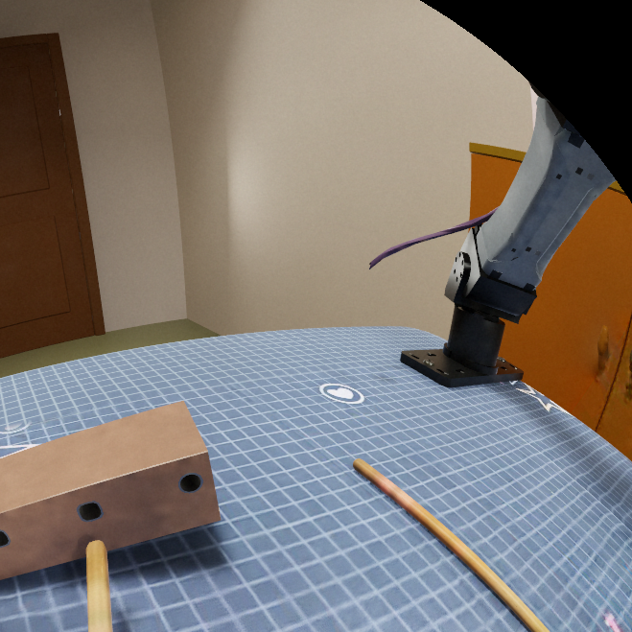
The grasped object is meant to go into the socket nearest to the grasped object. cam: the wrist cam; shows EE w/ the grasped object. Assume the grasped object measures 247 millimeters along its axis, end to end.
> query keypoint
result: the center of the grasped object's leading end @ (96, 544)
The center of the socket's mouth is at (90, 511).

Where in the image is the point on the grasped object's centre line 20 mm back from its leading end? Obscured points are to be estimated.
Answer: (98, 585)

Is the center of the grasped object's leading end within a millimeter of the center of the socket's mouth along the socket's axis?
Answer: No

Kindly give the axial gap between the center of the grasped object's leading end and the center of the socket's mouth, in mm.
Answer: 15.7

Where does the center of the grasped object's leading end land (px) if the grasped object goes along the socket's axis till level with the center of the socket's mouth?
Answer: (94, 517)

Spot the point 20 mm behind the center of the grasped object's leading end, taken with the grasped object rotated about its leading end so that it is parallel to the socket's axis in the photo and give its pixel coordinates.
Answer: (98, 586)

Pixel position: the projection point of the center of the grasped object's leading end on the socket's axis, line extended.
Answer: (91, 539)

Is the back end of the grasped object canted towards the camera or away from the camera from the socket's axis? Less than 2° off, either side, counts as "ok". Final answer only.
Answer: ok

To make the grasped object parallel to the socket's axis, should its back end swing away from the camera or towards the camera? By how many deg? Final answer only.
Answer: 1° away

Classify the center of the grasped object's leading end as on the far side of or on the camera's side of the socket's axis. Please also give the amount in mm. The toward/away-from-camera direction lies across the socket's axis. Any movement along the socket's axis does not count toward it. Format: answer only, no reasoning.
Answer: 2.9 mm to the far side

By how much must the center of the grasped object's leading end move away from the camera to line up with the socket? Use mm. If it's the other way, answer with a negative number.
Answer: -2.9

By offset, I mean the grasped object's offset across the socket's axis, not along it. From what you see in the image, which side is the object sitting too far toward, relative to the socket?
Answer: The right

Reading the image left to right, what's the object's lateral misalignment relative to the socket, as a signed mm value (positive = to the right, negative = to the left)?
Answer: +1.7 mm
